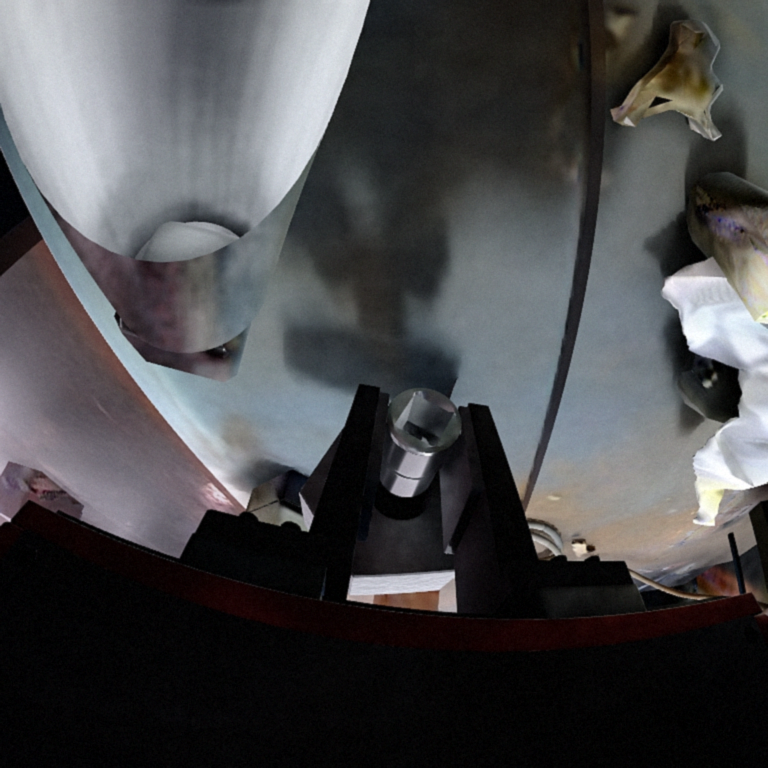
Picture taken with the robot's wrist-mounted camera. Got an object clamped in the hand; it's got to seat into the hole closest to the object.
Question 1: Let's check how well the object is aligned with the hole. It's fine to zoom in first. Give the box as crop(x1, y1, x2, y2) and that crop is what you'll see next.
crop(310, 380, 510, 580)
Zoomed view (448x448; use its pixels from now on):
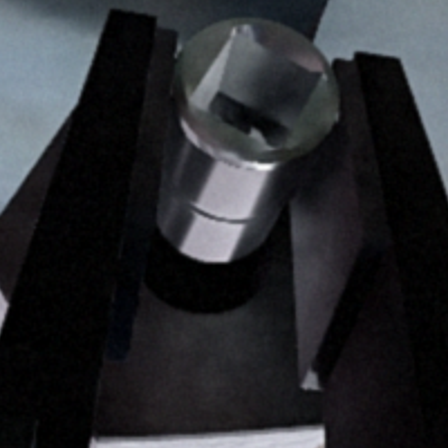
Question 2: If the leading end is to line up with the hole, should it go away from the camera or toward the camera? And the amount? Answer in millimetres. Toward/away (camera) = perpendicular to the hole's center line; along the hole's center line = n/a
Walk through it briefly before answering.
Leading end at [213, 206], hole at [202, 248]
Gap along the axis ≈ 8.4 mm
Pushed straight in, it lands at [205, 230]
Its miss has a component of 18.3 px away from the camera
Scale that way ≈ 5.21 px/mm
Offset = 18.3 / 5.21 = 3.5 mm
Final answer: toward, 3.5 mm
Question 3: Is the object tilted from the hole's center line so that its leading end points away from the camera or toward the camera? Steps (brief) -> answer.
If it were straight, the object would be seen about 30° from end-on
It's seen about 25° from end-on
Its rear end leans 30 - 25 = 5° toward the camera, so its leading end points away from the camera
Final answer: away
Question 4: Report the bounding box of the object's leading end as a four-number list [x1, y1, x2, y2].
[153, 152, 273, 263]
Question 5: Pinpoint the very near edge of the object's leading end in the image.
[195, 260]
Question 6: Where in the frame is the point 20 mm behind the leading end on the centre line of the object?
[234, 150]
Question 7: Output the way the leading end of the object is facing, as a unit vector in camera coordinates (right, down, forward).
[-0.10, 0.59, 0.80]
